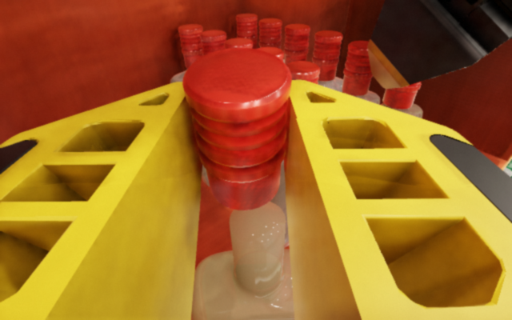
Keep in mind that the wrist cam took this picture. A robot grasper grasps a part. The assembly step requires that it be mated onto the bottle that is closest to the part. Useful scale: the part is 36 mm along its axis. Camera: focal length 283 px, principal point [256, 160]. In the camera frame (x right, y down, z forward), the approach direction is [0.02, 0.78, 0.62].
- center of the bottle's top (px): [257, 219]
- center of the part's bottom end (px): [244, 181]
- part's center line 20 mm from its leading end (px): [241, 132]
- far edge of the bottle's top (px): [256, 199]
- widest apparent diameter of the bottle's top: 57 px
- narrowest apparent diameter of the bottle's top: 44 px
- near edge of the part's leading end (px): [245, 211]
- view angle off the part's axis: 38°
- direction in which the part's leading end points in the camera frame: [0.02, 0.67, 0.74]
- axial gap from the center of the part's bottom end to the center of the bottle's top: 14.8 mm
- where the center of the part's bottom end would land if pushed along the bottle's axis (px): [246, 214]
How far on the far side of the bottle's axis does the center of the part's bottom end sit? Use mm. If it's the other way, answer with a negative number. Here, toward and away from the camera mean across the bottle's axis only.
2.5
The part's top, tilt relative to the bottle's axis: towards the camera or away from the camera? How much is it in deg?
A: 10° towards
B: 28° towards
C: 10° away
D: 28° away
A
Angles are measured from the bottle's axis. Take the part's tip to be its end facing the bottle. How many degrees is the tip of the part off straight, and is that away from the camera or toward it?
10°, away from the camera
